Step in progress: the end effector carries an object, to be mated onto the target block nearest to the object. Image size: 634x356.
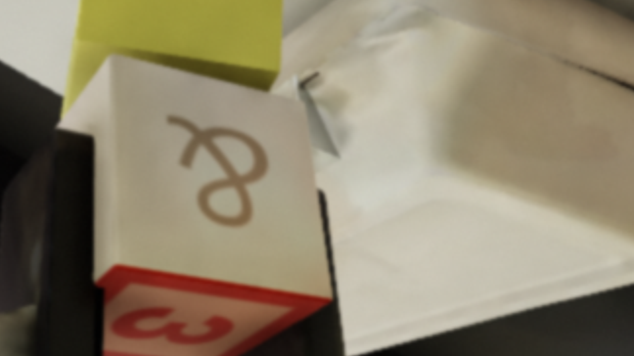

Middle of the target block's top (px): [161, 104]
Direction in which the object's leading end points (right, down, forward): [-0.03, -0.85, 0.52]

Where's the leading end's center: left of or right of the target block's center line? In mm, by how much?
Right, 0.5 mm

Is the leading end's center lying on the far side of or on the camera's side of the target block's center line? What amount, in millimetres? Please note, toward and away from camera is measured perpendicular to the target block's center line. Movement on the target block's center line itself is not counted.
Camera's side, 0.2 mm
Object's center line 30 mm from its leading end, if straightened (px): [144, 331]
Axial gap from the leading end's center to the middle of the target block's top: 4.4 mm

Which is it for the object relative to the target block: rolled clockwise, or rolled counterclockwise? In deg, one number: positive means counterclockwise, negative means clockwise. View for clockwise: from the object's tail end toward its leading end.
-17
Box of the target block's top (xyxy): [58, 38, 283, 157]
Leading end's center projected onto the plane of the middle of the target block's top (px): [165, 103]

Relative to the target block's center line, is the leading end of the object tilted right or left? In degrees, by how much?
Left, 7°

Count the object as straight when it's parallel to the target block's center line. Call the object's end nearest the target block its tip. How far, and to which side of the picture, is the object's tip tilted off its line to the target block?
7° to the left

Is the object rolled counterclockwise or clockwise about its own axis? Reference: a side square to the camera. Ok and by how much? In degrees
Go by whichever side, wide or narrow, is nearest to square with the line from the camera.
Clockwise, 28°
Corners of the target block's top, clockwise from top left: [73, 38], [283, 71], [233, 157], [58, 131]

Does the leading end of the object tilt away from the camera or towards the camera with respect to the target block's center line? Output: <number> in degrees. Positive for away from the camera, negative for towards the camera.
5
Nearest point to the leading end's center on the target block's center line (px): [159, 130]
